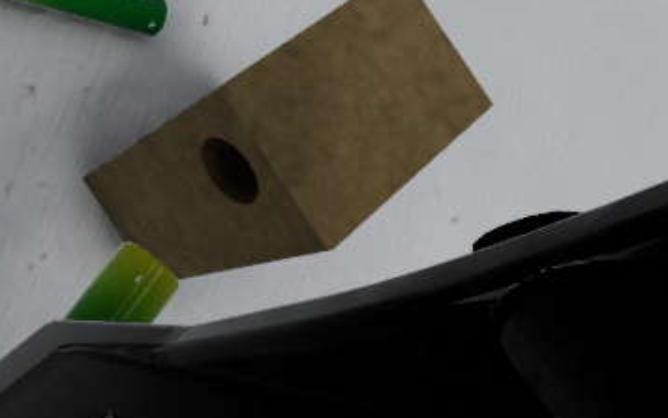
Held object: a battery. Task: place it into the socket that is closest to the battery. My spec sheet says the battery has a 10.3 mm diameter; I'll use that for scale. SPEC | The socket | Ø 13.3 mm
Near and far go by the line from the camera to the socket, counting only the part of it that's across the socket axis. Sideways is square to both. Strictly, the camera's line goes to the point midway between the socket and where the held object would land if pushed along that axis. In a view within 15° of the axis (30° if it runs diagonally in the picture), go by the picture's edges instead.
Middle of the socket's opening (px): [228, 171]
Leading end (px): [153, 262]
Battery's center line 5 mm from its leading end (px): [131, 289]
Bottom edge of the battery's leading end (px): [181, 284]
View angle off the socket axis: 58.9 degrees
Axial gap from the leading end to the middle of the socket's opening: 25.1 mm
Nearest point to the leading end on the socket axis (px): [118, 254]
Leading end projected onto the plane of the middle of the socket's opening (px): [268, 172]

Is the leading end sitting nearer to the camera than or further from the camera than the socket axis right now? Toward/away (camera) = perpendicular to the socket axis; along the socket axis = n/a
Nearer

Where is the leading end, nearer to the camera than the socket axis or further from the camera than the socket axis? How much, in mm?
9.4 mm nearer

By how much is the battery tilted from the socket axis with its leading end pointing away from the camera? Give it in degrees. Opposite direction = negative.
-11.2

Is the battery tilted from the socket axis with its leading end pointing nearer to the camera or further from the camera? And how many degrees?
11.2 degrees nearer

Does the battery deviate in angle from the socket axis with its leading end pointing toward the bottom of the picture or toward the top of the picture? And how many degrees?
14.4 degrees up

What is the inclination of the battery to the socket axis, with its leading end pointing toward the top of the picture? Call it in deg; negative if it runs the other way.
14.4
